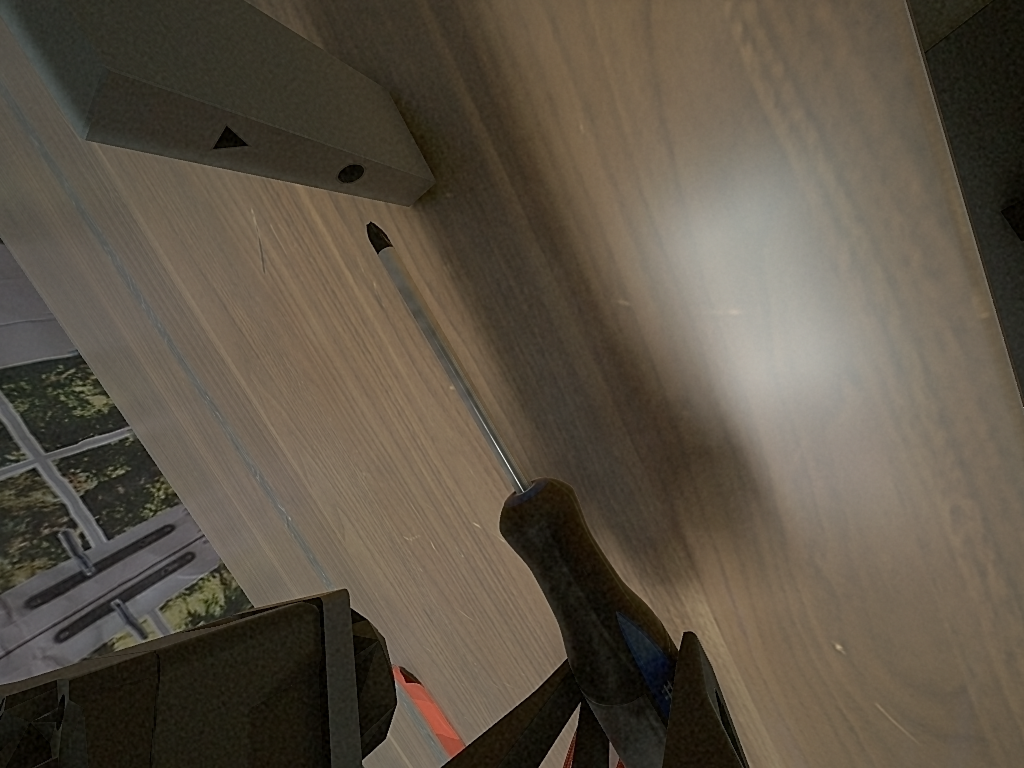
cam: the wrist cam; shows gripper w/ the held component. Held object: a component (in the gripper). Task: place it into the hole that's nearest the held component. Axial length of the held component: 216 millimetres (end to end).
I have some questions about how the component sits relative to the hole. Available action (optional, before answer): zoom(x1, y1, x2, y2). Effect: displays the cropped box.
zoom(250, 140, 420, 310)
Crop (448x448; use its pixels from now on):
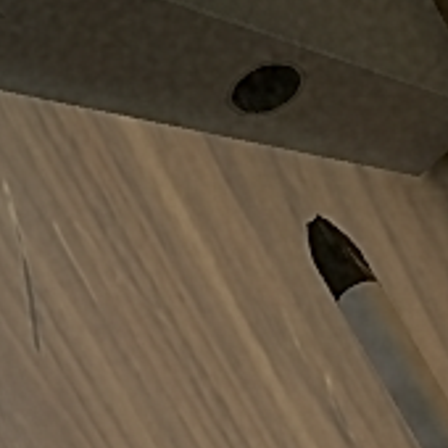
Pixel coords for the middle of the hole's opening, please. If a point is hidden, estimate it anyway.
x=266, y=89
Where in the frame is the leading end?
x=316, y=221
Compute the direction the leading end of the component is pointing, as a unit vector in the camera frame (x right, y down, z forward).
[-0.50, -0.86, 0.01]
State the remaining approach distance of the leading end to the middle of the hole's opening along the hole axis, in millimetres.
19.8 mm
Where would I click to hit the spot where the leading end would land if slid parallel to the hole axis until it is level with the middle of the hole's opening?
x=233, y=74
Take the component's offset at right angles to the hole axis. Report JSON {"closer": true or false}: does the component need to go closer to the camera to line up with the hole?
{"closer": false}
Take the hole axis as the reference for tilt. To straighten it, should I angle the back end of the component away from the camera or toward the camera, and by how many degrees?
Away from the camera, 8 degrees
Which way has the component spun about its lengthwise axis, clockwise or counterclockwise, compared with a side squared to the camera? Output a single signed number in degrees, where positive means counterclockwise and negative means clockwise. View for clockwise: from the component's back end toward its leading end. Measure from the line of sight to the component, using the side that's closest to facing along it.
20
